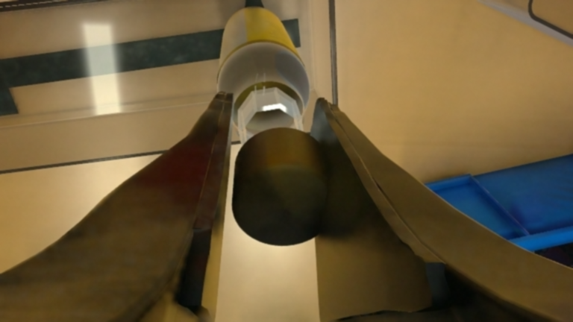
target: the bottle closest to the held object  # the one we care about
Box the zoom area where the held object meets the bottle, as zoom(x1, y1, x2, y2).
zoom(170, 80, 360, 270)
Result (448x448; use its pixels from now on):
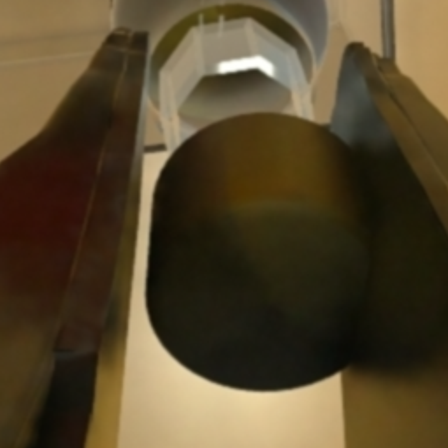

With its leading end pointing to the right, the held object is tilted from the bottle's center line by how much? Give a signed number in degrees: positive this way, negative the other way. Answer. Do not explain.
3

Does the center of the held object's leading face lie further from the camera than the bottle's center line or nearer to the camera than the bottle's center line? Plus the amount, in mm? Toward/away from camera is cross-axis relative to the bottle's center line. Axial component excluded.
5.2 mm further

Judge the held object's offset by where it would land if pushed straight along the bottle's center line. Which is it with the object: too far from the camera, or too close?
Too far from the camera, 5.2 mm.

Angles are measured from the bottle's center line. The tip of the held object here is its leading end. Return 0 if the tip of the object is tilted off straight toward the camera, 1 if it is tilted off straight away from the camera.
0

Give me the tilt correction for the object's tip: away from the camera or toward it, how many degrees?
Away from the camera, 4°
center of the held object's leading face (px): (262, 207)
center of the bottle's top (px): (240, 131)
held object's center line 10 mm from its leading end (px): (266, 255)
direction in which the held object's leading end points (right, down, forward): [-0.06, -0.53, 0.84]

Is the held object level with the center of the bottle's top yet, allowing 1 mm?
no
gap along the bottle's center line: 12.1 mm
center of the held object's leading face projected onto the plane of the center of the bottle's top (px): (253, 164)
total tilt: 5 deg
